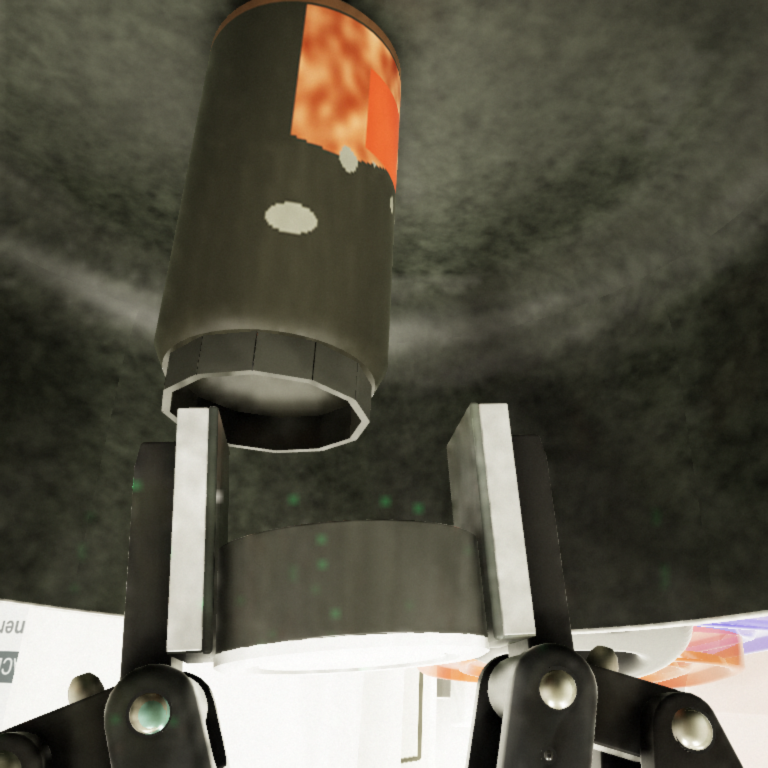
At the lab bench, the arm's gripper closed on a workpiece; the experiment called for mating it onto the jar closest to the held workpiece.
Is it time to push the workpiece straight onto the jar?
No. Swing the workpiece's back end 6° to the left, pivoting on its leading end. Move the workpiece 15.4 mm to the left and 2.4 mm further from the camera. Then slide it straight on.
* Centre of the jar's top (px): (265,416)
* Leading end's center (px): (347,551)
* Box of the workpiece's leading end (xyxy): [214, 518, 476, 575]
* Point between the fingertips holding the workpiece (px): (342,411)
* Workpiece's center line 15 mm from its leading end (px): (352,650)
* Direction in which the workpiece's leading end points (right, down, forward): [-0.07, -0.92, 0.40]
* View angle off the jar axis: 68°
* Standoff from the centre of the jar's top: 22.7 mm
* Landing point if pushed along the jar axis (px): (356,419)
